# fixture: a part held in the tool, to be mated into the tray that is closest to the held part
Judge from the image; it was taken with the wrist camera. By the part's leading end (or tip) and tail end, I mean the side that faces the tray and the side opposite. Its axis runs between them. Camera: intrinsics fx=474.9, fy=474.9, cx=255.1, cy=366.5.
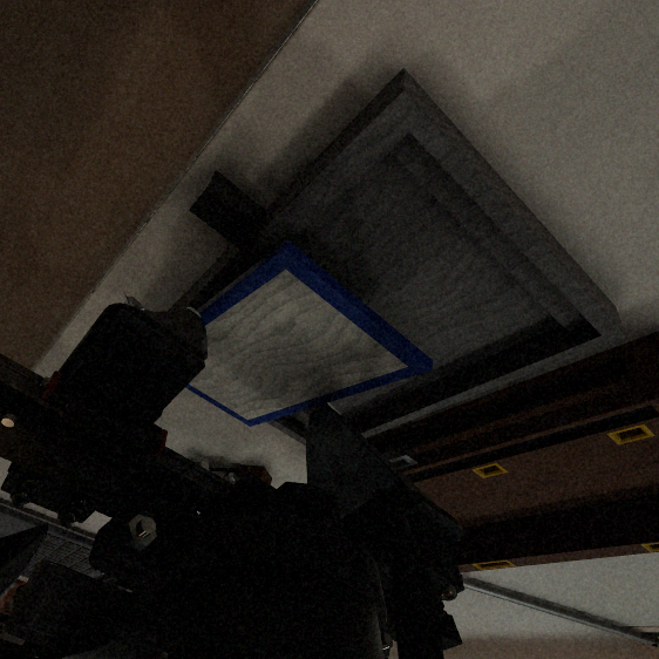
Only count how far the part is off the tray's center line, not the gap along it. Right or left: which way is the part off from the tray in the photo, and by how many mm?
Left, 35 mm

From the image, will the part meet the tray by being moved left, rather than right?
No

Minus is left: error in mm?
-35 mm

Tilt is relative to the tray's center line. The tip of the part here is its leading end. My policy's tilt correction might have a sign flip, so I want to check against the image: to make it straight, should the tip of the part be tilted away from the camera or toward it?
The tip should be tilted away from the camera.

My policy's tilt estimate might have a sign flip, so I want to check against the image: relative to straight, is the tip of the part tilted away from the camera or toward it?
The tip is tilted toward the camera.

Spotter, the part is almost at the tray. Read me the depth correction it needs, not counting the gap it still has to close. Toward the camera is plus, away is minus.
+4 mm

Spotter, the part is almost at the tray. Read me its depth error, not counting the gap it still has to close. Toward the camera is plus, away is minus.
-4 mm

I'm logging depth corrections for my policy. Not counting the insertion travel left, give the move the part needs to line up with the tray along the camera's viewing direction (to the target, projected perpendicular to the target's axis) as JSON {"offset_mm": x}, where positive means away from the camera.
{"offset_mm": -4}

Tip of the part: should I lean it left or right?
Left.

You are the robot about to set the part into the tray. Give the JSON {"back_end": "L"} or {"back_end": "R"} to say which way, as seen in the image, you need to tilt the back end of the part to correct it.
{"back_end": "R"}

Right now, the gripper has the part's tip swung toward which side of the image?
Right
